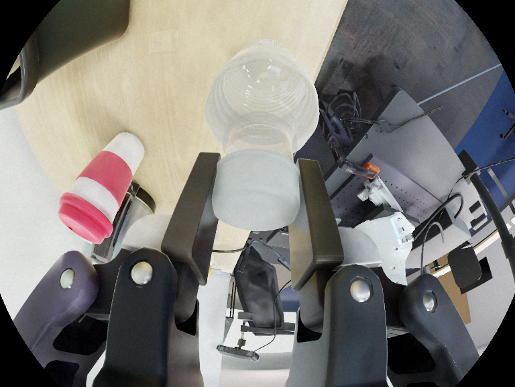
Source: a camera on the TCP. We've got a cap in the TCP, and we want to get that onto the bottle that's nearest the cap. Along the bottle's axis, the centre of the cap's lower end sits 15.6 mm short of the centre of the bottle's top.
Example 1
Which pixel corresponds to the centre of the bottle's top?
(259, 152)
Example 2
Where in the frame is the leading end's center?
(256, 181)
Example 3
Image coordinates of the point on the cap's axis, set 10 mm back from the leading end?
(255, 207)
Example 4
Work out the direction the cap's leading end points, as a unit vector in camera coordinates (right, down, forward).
[0.05, -0.82, 0.56]
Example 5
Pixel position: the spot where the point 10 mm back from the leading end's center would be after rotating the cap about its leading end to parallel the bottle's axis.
(255, 205)
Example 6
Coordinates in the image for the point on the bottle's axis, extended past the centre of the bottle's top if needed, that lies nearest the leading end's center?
(257, 181)
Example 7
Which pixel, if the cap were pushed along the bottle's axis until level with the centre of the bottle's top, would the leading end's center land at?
(258, 152)
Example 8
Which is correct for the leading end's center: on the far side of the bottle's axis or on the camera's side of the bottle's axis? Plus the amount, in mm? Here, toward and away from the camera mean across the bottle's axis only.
0.0 mm
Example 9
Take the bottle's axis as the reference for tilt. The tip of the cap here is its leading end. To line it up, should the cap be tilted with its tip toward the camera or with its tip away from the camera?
Tilt it 6° with its tip away from the camera.
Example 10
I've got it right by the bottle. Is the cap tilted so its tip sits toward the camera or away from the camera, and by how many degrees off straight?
Tip toward the camera, 6°
